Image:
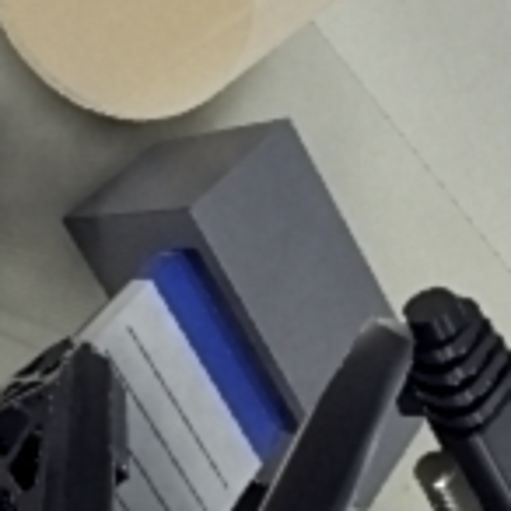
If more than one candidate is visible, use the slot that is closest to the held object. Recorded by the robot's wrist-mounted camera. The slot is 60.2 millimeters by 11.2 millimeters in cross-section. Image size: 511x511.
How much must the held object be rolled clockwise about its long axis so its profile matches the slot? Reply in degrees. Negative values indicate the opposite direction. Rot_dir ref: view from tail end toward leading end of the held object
-1
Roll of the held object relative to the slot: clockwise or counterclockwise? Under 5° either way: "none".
none
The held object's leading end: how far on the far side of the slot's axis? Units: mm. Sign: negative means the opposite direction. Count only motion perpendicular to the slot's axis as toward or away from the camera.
-2.4
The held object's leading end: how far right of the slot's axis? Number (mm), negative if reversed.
-3.0
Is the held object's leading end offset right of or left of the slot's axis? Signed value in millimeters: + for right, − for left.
-3.0
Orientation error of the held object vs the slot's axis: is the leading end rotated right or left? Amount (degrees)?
left, 2°
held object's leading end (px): (225, 337)
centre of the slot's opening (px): (238, 342)
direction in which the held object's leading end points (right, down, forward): [0.62, -0.49, 0.61]
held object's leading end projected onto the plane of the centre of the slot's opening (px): (232, 330)
